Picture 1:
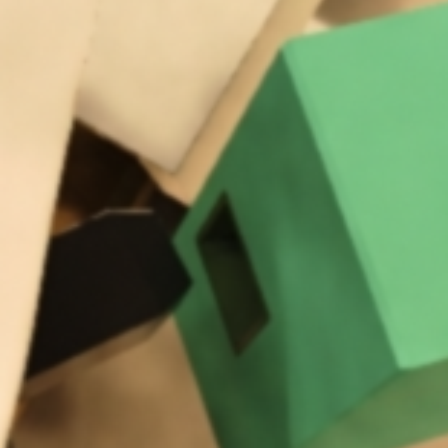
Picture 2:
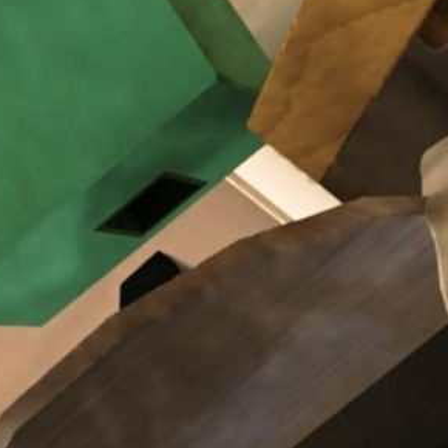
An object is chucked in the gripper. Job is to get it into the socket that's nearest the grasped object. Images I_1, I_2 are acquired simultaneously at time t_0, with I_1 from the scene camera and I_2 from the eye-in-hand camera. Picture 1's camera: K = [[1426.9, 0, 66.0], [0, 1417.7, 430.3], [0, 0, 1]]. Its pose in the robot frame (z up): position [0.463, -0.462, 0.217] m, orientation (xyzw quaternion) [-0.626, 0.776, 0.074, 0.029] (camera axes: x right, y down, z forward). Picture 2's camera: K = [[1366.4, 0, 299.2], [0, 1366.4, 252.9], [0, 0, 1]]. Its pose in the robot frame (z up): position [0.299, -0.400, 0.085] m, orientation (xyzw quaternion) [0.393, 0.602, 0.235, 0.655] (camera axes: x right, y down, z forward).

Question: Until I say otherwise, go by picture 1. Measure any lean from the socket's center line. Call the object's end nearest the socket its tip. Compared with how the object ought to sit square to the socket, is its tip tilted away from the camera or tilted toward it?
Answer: Toward it
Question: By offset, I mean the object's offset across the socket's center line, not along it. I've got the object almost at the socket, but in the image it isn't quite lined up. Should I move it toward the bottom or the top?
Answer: bottom
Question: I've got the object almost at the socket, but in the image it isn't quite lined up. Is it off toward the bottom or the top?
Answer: top
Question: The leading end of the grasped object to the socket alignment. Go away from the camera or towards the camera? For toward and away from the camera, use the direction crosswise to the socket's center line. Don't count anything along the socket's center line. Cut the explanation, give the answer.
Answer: away
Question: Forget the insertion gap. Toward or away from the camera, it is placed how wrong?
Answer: Too much toward the camera
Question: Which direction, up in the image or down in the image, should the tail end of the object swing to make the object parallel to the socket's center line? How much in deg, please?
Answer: up, 11°
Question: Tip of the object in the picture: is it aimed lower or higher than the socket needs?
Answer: higher
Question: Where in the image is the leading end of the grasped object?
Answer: (169, 257)
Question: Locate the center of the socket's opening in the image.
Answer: (230, 276)
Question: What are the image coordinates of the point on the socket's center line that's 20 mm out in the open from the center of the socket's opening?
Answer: (20, 332)
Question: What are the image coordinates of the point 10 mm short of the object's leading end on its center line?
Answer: (66, 306)
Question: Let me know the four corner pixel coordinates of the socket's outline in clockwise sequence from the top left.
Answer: (225, 201), (264, 312), (235, 346), (199, 244)
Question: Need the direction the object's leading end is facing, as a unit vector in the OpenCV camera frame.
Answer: [0.89, -0.44, 0.14]
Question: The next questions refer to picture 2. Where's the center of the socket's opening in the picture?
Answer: (152, 205)
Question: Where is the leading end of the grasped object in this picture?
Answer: (152, 272)
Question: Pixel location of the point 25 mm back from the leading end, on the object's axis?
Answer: (246, 423)
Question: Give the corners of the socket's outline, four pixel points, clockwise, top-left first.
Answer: (101, 226), (162, 176), (201, 185), (142, 233)
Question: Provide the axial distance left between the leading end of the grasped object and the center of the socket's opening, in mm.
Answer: 7 mm
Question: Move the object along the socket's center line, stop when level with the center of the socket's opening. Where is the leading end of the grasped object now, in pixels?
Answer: (127, 232)
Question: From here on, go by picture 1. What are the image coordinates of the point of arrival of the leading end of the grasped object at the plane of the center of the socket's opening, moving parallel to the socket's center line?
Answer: (240, 239)
